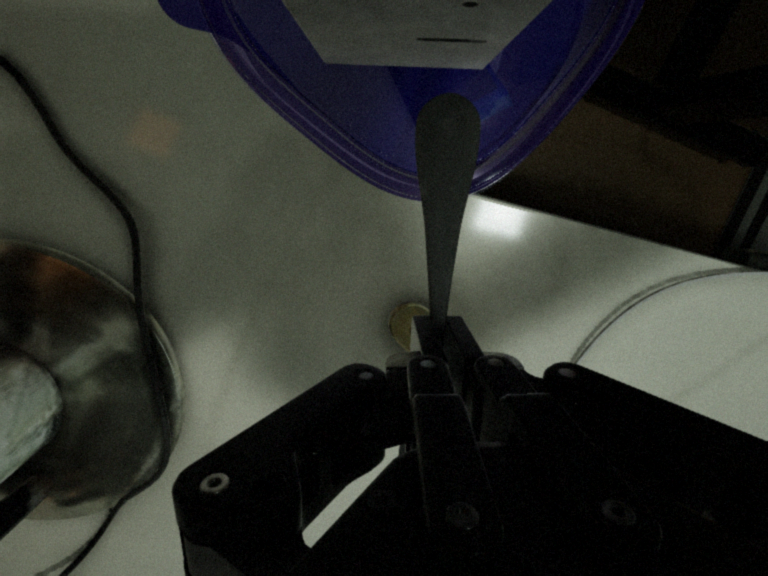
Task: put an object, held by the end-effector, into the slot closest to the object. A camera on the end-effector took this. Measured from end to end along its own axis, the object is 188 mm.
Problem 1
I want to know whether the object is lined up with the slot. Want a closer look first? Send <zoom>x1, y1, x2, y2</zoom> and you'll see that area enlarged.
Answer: <zoom>300, 0, 690, 390</zoom>
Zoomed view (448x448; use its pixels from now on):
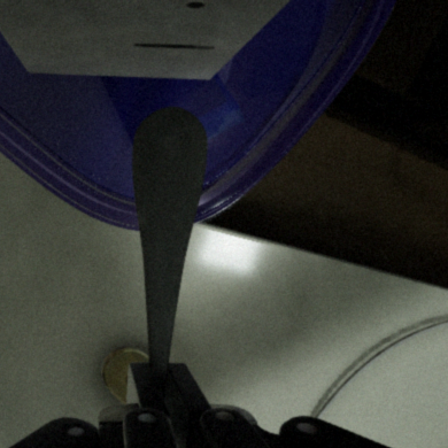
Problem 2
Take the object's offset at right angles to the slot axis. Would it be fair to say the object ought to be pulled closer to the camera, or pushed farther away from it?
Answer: pushed
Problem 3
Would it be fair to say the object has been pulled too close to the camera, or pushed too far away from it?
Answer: pulled
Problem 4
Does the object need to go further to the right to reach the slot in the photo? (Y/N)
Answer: N
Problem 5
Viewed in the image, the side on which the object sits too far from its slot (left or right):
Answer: Right
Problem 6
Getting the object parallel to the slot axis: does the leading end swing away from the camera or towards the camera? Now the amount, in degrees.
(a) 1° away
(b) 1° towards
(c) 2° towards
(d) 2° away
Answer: c
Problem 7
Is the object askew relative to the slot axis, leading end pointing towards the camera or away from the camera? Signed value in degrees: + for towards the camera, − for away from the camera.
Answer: -2
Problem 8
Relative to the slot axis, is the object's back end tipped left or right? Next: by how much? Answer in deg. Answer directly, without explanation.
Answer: Right, 1°
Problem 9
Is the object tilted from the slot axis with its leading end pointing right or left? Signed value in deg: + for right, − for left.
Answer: -1
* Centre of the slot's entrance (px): (174, 46)
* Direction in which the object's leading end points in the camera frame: [0.02, -0.97, -0.25]
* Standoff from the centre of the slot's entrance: 16.9 mm
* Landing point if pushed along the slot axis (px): (177, 41)
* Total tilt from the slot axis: 3°
